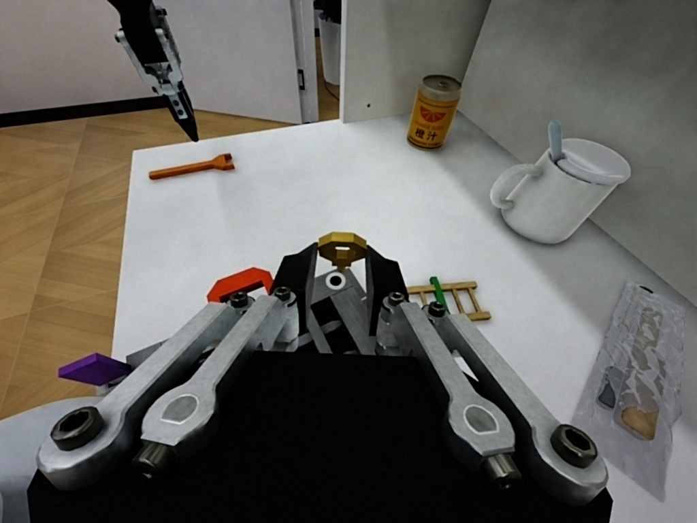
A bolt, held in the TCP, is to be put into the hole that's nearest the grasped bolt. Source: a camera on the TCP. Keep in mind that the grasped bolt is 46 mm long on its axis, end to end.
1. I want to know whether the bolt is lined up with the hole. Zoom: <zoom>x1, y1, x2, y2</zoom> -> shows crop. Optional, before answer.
<zoom>300, 240, 400, 340</zoom>
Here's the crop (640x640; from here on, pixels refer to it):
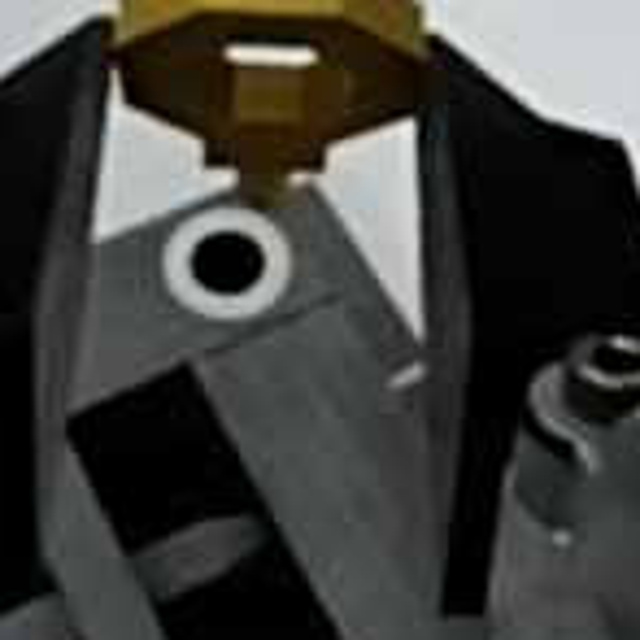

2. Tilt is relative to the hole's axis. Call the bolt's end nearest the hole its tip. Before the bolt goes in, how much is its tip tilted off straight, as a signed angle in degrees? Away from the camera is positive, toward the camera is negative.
+11°

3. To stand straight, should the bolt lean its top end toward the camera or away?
away

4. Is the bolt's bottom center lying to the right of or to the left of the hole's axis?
Right

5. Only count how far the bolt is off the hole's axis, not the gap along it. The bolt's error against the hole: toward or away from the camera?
Toward

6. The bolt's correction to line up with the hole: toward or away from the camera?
Away

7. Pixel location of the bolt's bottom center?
(263, 197)

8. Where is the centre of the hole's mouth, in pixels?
(227, 262)

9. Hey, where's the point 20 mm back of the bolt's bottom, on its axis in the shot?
(266, 116)

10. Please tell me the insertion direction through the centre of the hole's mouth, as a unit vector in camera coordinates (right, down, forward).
[-0.05, 0.57, 0.82]

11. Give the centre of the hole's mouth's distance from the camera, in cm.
20.5 cm

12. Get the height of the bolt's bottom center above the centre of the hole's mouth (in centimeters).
2.8

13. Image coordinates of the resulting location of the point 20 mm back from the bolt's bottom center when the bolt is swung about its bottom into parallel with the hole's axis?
(268, 82)
